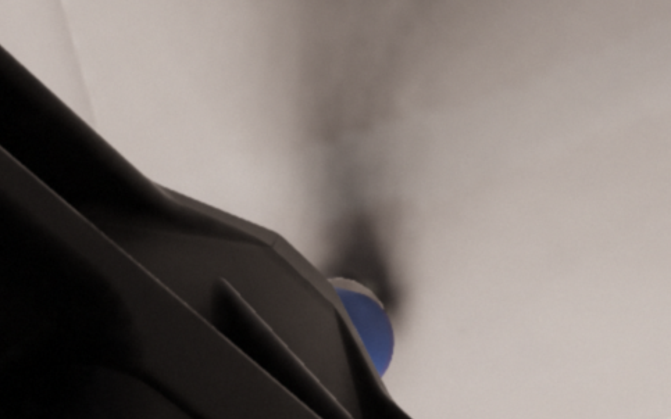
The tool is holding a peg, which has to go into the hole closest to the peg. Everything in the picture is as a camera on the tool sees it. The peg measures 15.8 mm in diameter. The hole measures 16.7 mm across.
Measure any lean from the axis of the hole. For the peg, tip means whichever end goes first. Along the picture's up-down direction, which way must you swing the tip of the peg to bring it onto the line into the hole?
Upward
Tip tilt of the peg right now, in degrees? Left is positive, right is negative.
-12°
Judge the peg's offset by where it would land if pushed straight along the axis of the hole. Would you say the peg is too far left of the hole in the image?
No
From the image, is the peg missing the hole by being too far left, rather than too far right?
No
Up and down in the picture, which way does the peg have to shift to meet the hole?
Up
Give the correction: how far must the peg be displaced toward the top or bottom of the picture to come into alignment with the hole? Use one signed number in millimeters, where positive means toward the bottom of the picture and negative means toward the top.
-0.7 mm
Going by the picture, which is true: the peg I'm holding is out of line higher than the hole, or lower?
lower
